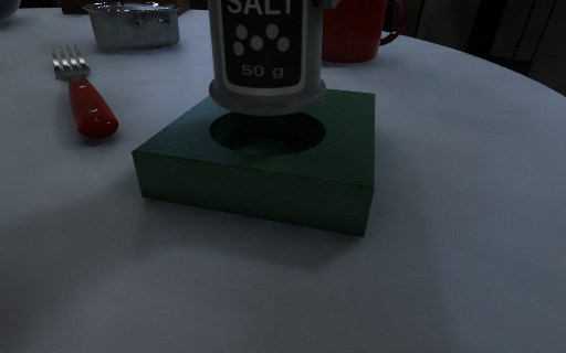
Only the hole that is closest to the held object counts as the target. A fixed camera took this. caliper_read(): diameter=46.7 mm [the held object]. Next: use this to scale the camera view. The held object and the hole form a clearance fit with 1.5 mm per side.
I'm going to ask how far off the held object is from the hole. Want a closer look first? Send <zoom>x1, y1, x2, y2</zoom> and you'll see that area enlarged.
<zoom>140, 0, 400, 260</zoom>
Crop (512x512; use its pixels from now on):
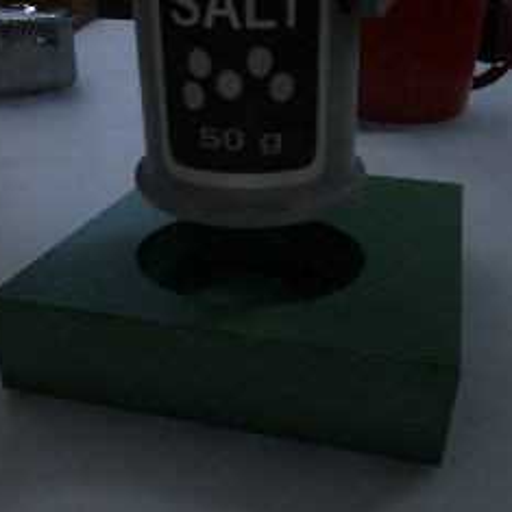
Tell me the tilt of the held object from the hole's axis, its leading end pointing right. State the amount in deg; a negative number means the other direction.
2
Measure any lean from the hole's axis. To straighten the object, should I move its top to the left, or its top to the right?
Top to the right
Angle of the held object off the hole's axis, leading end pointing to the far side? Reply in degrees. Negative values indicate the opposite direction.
5
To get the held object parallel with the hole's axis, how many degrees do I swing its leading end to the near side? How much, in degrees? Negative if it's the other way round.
5
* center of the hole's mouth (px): (251, 251)
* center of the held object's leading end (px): (251, 181)
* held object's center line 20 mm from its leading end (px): (249, 80)
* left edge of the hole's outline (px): (136, 249)
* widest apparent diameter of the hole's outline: 230 px
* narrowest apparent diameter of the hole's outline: 94 px
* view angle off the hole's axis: 66°
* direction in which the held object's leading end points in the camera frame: [-0.01, 0.80, 0.60]
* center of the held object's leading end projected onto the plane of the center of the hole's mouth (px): (250, 250)
